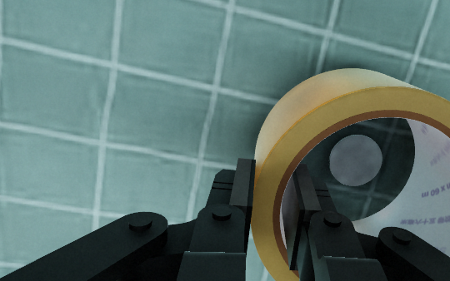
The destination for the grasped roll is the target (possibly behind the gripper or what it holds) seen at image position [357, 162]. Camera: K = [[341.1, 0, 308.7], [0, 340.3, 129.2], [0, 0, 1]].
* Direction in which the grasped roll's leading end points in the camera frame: [-0.12, -0.29, 0.95]
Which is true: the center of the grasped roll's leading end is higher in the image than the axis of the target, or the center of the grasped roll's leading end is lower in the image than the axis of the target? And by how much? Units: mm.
Higher, 2.2 mm
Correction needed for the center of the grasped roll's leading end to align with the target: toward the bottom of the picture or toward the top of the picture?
Down
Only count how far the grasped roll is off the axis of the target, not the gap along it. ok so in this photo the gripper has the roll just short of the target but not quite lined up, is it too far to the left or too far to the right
too far to the left
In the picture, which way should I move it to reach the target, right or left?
right
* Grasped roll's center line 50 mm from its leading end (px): [376, 208]
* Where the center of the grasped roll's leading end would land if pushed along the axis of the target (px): [346, 159]
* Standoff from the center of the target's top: 0.4 mm
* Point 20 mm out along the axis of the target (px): [368, 178]
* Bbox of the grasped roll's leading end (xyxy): [254, 67, 433, 238]
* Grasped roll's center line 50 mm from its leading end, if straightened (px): [377, 207]
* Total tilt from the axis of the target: 1 degree
